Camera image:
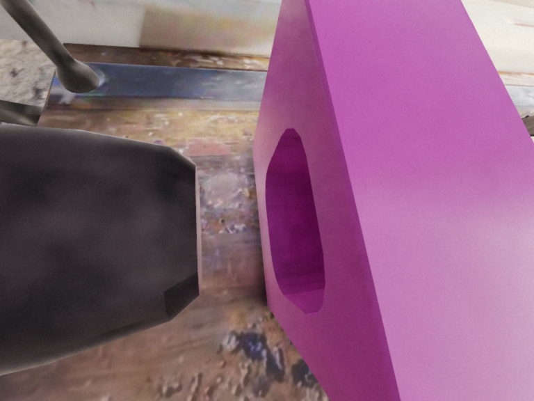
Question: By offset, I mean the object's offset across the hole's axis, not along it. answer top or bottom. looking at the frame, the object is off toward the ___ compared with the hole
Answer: bottom
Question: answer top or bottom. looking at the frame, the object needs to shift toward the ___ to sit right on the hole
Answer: top
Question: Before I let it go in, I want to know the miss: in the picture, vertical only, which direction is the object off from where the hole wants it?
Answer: Down
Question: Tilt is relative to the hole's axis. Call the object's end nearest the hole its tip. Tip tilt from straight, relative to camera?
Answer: 7° away from the camera.
